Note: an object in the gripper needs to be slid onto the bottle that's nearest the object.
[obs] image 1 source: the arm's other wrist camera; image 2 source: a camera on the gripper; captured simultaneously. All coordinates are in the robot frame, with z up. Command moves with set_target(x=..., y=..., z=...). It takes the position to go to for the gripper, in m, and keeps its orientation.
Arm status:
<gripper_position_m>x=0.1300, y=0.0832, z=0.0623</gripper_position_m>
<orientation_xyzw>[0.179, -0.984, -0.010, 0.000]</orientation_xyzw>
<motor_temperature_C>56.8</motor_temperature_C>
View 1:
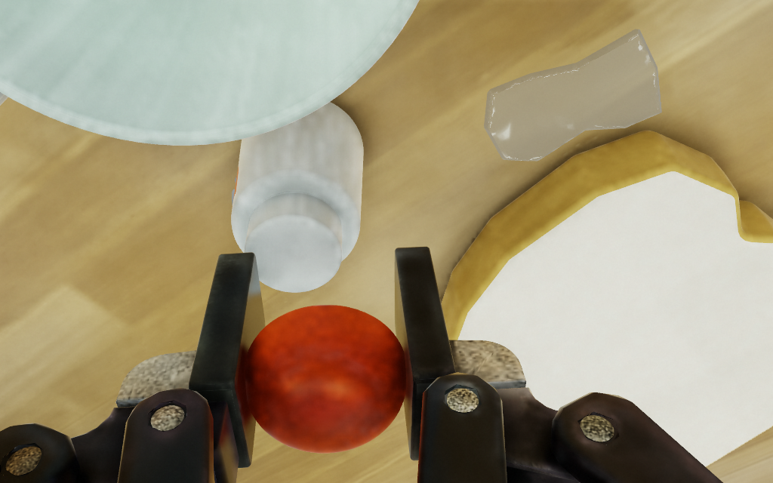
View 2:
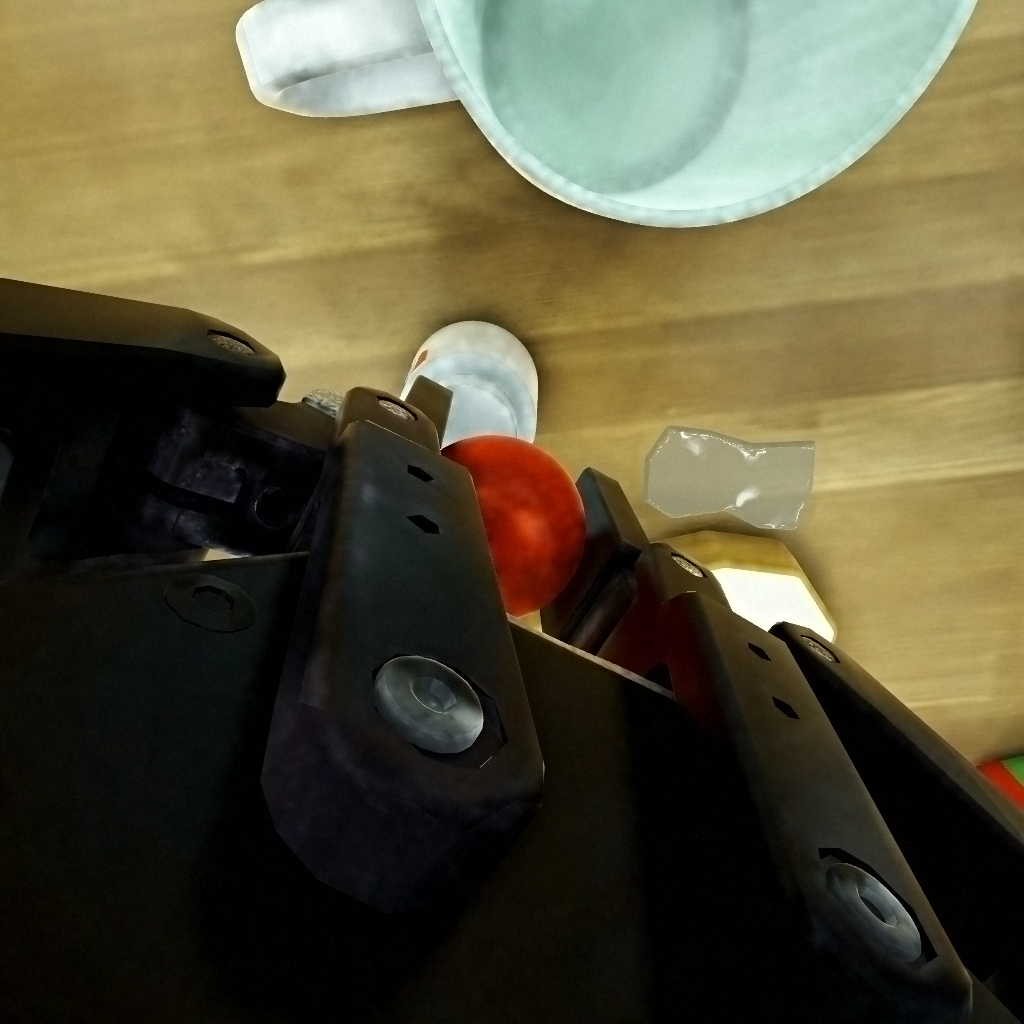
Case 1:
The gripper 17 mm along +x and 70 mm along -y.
set_target(x=0.1470, y=0.0132, z=0.0623)
